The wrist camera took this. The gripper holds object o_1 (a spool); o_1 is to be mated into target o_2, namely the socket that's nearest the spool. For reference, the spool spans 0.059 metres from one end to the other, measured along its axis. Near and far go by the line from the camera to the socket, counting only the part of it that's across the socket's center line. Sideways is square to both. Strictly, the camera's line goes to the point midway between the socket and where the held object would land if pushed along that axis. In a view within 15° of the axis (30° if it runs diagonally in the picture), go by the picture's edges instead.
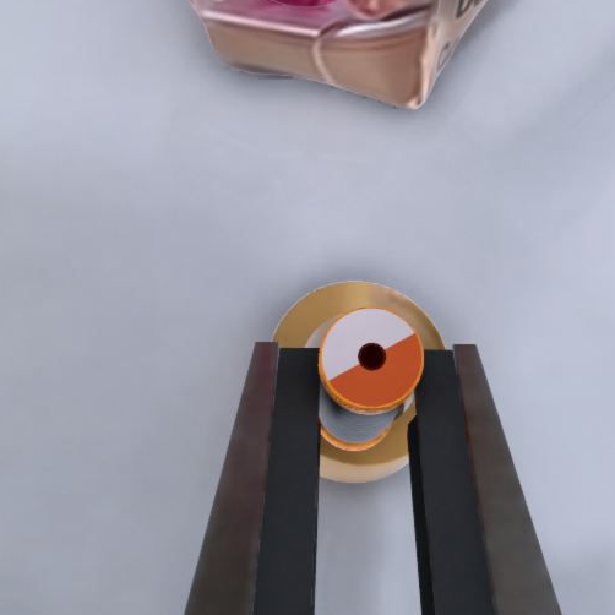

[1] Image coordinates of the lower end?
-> (353, 410)
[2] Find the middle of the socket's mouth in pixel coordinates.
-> (359, 370)
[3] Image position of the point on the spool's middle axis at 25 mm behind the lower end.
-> (360, 391)
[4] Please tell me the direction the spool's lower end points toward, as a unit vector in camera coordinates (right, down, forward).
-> [-0.10, 0.28, 0.96]
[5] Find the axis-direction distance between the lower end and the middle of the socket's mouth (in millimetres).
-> 10 mm
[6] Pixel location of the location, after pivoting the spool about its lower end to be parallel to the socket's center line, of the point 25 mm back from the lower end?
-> (367, 379)
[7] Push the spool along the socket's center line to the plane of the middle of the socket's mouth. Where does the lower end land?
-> (349, 421)
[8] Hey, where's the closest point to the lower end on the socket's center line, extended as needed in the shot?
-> (365, 357)
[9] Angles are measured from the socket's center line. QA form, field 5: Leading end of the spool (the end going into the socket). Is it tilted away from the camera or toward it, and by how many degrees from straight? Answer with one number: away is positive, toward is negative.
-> 6°
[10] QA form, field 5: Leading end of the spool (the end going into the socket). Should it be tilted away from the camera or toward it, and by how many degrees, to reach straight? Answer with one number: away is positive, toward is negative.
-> -6°
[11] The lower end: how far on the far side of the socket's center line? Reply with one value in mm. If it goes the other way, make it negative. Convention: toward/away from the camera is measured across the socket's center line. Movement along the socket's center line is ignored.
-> -12
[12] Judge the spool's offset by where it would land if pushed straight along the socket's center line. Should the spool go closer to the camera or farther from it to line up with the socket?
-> Farther
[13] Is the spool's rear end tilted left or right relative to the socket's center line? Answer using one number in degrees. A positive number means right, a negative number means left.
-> -1
